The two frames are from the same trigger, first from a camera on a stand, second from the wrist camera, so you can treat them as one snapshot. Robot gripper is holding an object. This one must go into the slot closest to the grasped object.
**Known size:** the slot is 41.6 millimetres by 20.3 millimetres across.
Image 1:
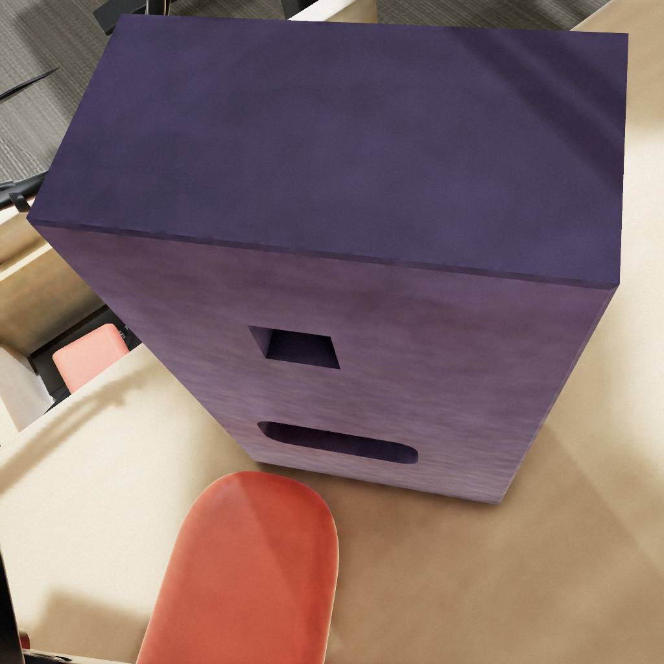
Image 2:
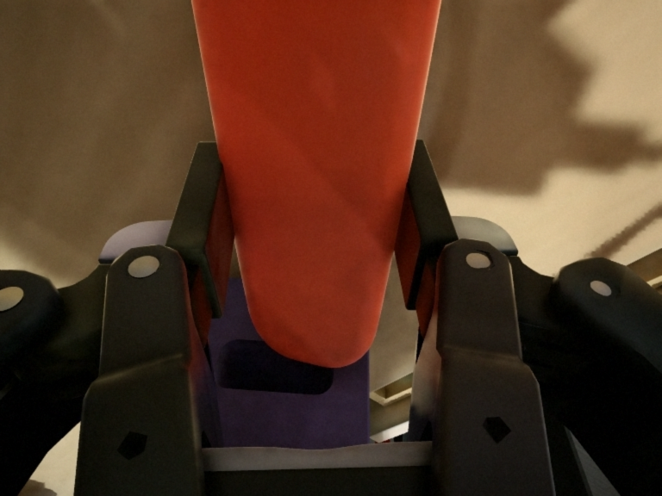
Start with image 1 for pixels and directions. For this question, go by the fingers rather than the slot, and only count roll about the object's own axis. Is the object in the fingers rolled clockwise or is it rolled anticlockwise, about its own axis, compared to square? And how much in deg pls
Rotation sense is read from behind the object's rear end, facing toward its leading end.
17 deg clockwise
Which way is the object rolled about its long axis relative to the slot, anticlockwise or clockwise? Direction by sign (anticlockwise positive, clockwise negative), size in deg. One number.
-11
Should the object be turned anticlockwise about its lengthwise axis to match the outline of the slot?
Yes
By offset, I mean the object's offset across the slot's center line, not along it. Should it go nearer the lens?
Yes
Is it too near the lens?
No
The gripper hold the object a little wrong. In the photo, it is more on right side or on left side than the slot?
Left side
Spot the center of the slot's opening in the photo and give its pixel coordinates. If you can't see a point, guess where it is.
[337, 443]
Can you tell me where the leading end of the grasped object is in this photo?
[275, 479]
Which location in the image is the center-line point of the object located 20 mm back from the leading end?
[256, 559]
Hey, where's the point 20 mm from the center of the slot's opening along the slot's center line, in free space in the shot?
[321, 521]
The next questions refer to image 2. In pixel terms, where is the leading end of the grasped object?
[315, 345]
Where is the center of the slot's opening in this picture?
[275, 365]
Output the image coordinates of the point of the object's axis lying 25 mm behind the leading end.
[316, 296]
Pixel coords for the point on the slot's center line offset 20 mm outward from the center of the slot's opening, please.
[271, 330]
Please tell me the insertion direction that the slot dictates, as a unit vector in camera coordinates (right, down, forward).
[-0.03, 0.75, 0.66]
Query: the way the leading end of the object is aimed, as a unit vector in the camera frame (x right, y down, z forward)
[-0.03, 0.74, 0.67]
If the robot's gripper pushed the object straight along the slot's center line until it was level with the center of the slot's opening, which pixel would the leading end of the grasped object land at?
[315, 364]
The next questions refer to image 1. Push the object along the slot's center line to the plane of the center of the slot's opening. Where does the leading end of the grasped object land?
[286, 435]
